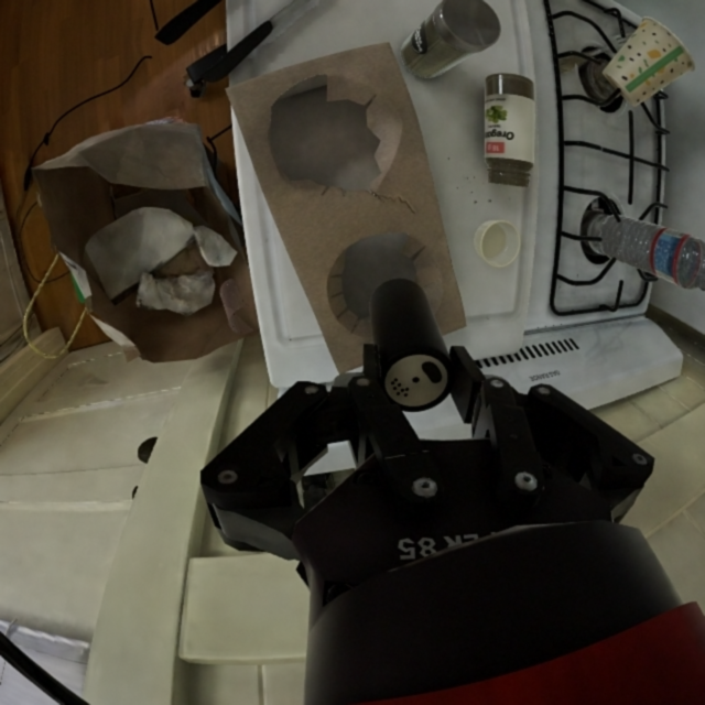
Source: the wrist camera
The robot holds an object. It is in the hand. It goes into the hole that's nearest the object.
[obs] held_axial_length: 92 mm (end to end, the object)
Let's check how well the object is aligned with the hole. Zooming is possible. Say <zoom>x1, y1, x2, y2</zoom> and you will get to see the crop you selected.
<zoom>300, 180, 540, 420</zoom>
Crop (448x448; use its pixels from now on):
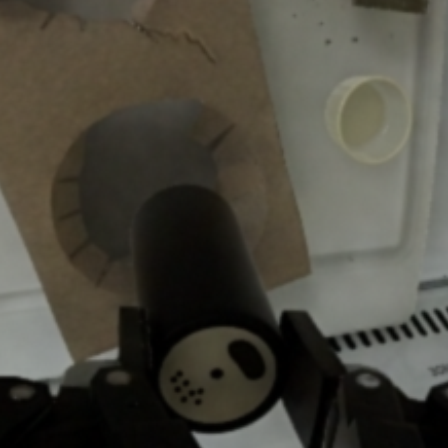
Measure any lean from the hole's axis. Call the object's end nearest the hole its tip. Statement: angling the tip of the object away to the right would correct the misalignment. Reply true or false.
false
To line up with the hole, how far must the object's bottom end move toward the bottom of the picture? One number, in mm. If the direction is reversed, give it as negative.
-10.7
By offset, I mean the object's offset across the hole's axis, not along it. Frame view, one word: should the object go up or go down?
up
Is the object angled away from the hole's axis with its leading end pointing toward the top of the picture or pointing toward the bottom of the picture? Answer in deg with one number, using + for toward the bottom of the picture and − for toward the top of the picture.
-2.8
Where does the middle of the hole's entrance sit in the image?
[163, 203]
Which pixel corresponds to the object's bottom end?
[184, 234]
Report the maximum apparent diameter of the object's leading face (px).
109
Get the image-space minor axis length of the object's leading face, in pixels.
100
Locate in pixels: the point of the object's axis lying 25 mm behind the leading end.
[191, 263]
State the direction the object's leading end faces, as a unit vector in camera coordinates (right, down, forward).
[0.02, -0.51, 0.86]
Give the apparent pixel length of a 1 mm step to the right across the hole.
2.6
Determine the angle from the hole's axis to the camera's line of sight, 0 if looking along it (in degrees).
22.7
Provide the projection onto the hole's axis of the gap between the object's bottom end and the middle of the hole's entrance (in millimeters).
5.9
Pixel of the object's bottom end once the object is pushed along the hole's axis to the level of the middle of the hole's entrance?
[180, 229]
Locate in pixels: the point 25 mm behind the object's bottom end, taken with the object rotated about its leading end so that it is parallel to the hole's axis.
[205, 259]
